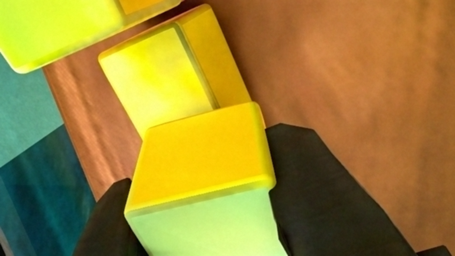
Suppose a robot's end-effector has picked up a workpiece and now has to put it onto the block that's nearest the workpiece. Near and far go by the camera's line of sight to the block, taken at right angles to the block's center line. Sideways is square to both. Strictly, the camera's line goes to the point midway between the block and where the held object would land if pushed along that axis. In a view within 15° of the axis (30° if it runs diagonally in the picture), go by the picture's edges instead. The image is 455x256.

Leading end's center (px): (216, 156)
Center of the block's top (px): (182, 135)
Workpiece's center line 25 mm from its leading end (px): (217, 231)
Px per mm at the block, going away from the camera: 2.7
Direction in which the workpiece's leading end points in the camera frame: [-0.03, -0.56, 0.83]
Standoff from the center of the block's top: 8 mm
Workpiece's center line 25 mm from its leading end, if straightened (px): (182, 219)
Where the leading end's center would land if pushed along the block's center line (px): (224, 141)
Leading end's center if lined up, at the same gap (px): (171, 149)
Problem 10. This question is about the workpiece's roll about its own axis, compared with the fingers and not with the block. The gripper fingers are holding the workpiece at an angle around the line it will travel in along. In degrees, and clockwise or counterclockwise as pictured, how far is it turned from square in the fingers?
8 degrees, clockwise
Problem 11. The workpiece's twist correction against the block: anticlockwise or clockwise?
The twist correction is anticlockwise.
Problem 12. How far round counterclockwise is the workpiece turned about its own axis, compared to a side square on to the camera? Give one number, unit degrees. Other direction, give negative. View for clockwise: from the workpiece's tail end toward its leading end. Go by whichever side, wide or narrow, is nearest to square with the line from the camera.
+16
